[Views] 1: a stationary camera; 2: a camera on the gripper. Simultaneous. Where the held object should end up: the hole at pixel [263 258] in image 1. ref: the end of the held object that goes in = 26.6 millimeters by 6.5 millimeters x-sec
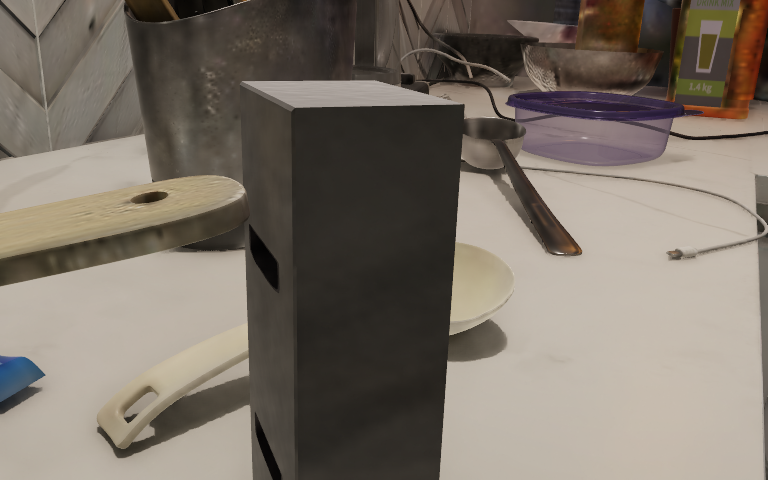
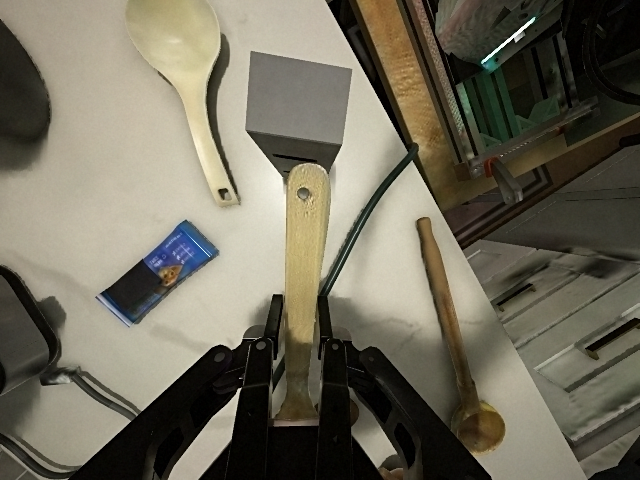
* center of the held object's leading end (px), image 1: (244, 196)
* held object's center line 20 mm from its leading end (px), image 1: (145, 218)
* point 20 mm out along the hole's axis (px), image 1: (173, 267)
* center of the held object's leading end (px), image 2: (310, 163)
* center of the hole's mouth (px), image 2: (295, 158)
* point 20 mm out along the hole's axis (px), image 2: (292, 187)
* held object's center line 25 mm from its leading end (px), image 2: (308, 204)
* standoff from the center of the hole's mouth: 6.0 mm
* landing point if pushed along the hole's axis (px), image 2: (311, 152)
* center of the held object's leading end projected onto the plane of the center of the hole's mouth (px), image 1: (273, 194)

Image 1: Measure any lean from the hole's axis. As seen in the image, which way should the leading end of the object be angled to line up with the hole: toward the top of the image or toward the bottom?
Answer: bottom

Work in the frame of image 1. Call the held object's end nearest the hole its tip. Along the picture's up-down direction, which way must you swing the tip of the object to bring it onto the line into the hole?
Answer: Downward

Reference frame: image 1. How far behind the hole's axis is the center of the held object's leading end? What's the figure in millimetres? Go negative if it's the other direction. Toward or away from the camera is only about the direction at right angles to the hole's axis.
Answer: -16.2

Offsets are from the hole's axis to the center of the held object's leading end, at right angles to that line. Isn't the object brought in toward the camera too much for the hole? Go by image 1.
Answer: Yes

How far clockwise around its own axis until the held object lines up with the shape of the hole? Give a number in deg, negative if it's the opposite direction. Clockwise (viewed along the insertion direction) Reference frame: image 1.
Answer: -2

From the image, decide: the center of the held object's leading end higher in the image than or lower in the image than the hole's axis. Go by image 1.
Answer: higher

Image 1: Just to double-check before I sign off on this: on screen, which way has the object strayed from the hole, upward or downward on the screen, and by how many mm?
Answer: Upward, 13.9 mm

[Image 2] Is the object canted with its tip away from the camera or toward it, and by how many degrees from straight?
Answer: Tip toward the camera, 8°

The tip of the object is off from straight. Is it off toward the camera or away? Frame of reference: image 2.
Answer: toward

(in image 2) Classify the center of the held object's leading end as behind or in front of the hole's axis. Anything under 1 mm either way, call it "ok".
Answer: in front

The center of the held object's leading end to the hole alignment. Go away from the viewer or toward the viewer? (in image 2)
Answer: away
